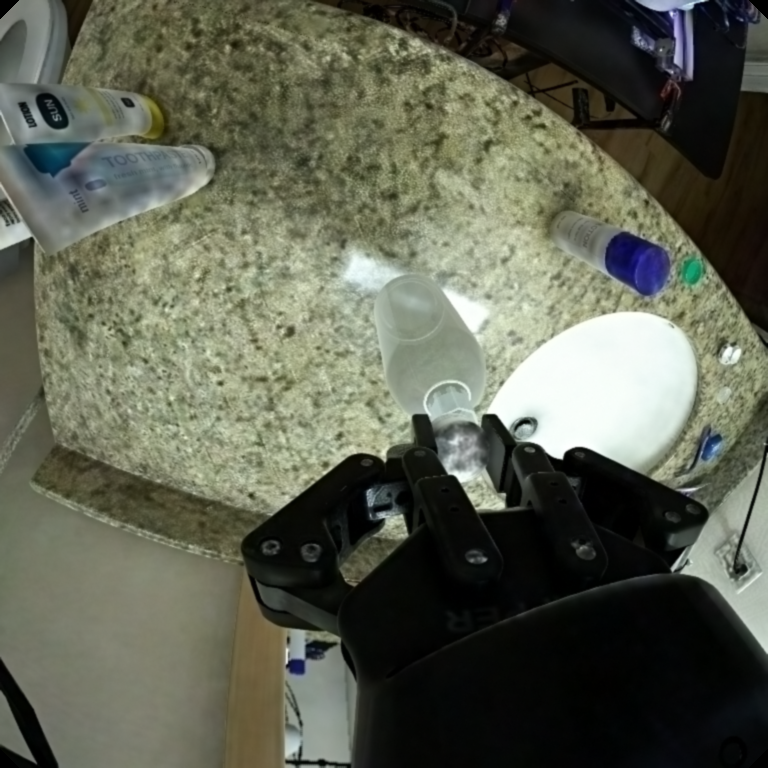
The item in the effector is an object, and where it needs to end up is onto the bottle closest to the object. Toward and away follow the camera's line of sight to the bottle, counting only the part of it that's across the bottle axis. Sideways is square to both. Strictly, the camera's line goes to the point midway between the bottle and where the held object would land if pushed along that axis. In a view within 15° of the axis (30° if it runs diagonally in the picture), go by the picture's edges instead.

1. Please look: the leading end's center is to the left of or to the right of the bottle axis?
left

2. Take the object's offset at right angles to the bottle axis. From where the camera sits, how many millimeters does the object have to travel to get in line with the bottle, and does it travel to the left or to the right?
5.2 mm, to the right

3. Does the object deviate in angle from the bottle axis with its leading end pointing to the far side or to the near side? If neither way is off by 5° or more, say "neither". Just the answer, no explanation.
far side
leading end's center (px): (451, 441)
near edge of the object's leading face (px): (440, 415)
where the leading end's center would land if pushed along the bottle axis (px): (446, 427)
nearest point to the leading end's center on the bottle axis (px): (462, 440)
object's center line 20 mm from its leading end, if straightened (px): (461, 471)
